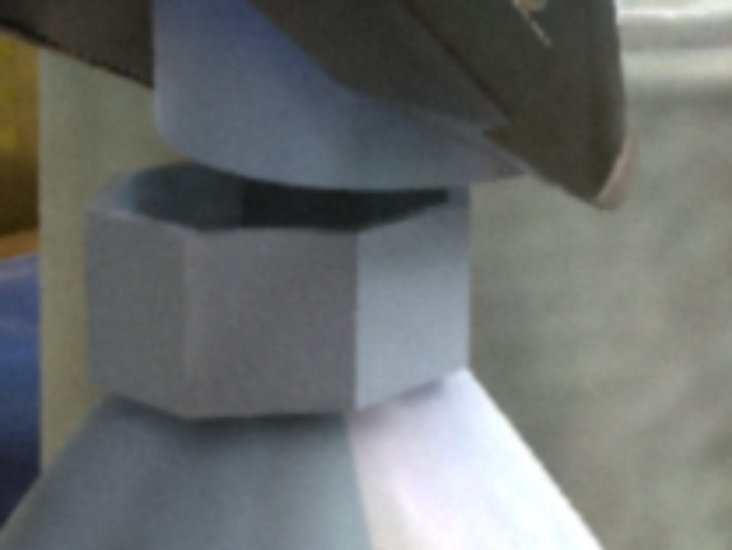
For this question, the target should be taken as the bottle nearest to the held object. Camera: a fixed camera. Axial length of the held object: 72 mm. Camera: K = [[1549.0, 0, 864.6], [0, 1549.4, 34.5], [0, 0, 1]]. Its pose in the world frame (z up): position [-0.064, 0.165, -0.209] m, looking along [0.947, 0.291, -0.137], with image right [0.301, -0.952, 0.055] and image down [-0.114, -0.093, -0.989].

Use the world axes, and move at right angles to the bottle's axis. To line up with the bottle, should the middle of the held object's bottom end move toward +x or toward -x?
-x
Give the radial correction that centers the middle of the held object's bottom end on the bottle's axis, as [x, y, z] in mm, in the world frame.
[-5.7, 4.7, 0.0]
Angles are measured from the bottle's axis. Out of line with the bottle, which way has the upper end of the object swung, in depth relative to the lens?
Toward the lens
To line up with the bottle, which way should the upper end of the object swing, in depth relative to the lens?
Away from the lens
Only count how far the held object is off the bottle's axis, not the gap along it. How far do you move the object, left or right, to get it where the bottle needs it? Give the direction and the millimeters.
7.1 mm left
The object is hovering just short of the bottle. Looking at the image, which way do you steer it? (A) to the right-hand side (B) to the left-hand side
B
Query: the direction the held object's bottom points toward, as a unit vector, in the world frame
[0.10, 0.07, -0.99]
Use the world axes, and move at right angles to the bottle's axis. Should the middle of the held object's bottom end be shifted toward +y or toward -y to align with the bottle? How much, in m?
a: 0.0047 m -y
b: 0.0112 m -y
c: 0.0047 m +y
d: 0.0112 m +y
c
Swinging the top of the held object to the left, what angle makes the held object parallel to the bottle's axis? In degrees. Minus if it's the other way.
-0.2
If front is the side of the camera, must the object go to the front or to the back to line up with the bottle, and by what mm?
To the front, 1.9 mm.
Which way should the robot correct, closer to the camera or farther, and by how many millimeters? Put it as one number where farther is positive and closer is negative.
-1.9 mm
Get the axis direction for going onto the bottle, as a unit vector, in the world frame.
[0.00, 0.00, -1.00]
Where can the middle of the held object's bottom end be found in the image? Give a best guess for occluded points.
[393, 111]
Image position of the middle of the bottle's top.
[290, 188]
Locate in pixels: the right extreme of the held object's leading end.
[610, 109]
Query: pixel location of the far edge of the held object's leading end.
[388, 50]
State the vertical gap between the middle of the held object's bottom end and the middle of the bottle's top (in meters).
0.0053 m
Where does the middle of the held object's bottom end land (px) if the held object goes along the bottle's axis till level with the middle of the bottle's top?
[392, 180]
